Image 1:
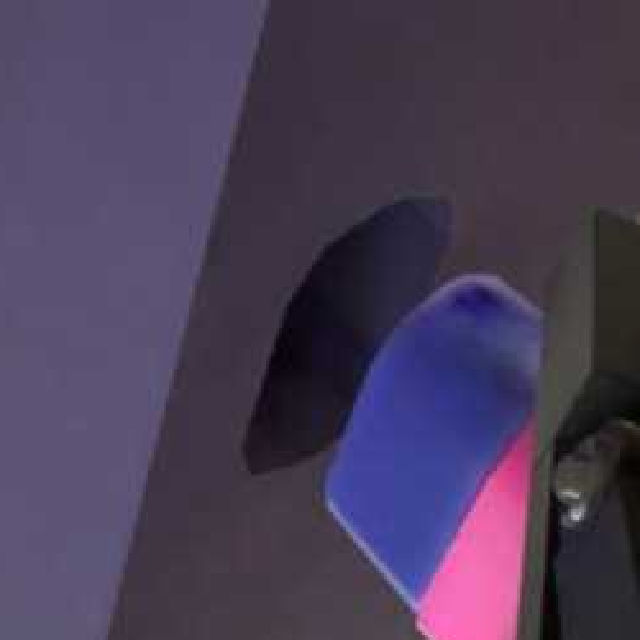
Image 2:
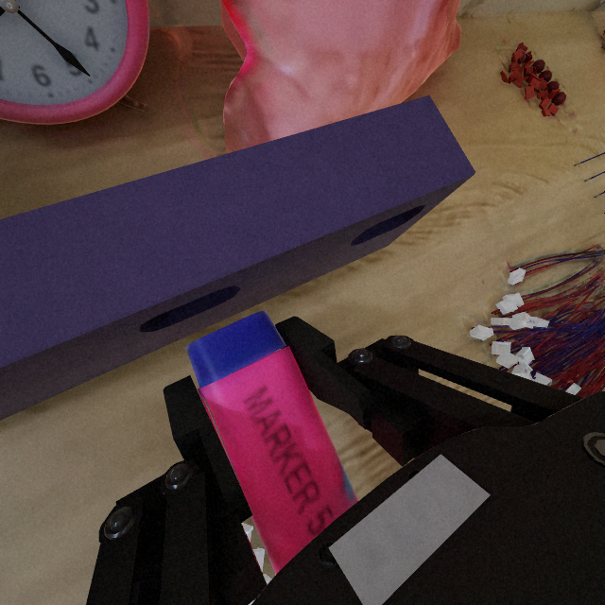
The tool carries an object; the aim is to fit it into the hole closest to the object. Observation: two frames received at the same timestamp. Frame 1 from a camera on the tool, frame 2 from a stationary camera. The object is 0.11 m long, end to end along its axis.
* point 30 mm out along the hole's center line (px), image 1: [616, 609]
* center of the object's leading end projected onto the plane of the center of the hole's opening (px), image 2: [211, 296]
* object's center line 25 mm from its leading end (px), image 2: [267, 414]
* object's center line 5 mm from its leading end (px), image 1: [455, 441]

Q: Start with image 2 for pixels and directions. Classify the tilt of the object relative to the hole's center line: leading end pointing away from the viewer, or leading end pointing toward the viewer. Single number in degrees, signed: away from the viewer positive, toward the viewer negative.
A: -0.4

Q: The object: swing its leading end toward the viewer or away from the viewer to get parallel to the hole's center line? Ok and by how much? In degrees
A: 0.4° away
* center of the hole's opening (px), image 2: [192, 309]
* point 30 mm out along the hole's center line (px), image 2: [238, 406]
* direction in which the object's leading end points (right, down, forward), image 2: [-0.45, -0.89, 0.10]
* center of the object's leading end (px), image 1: [408, 395]

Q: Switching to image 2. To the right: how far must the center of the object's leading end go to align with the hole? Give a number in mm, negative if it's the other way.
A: -6.1

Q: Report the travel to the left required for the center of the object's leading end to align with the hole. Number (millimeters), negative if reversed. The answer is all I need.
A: 6.1

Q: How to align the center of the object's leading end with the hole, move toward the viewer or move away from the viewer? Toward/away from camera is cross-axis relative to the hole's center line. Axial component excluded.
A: away

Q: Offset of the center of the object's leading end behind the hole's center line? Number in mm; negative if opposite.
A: -4.9
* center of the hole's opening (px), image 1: [346, 342]
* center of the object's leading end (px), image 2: [227, 328]
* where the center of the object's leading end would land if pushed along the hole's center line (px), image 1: [319, 307]
